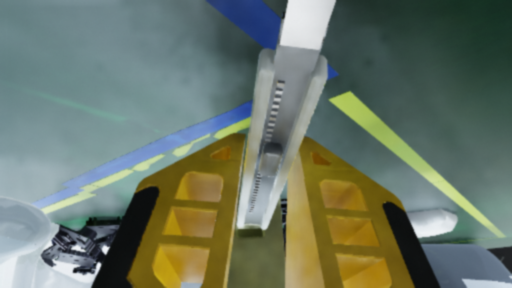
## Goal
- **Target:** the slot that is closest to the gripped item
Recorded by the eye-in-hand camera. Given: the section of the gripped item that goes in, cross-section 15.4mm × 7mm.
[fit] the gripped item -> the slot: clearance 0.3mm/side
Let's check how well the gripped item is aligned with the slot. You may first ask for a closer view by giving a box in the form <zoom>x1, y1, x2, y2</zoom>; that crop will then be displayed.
<zoom>220, 170, 320, 270</zoom>
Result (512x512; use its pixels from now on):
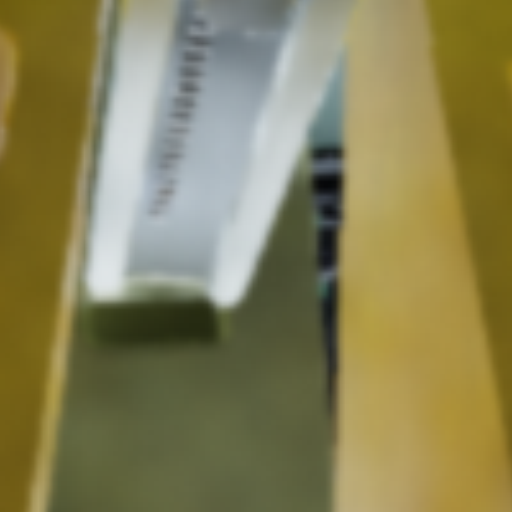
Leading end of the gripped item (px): [165, 266]
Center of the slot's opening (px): [156, 310]
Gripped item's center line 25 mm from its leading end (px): [188, 178]
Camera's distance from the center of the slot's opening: 20.5 cm
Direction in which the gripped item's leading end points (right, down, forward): [-0.09, 0.49, 0.87]
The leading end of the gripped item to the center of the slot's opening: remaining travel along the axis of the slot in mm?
Can't tell exactly from nearly end-on: probably 19 to 41 mm. A look from the side would help.
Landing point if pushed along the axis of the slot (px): [153, 310]
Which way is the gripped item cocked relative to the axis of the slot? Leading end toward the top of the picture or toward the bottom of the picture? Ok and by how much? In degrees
6° down
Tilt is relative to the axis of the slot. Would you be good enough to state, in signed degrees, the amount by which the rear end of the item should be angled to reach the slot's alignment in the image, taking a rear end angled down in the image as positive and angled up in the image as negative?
+6°
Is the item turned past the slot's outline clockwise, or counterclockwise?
clockwise
